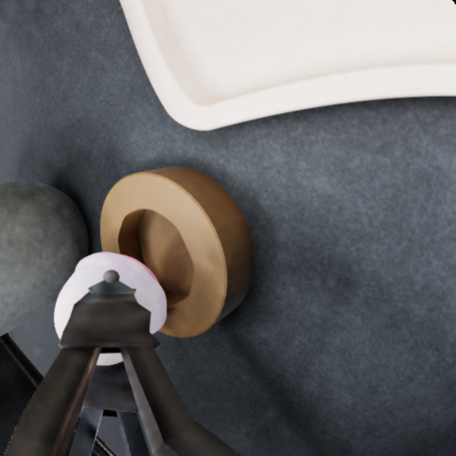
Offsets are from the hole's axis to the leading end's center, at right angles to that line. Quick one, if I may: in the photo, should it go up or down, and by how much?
Up, 4.3 mm
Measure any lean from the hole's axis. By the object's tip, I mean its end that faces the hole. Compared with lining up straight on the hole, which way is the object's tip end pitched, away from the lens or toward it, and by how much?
Away from the lens, 7°
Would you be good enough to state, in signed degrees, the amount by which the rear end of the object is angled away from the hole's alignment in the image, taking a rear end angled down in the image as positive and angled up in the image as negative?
+22°
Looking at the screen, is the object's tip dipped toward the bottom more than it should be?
No
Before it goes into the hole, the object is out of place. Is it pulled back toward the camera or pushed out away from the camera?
Pushed out
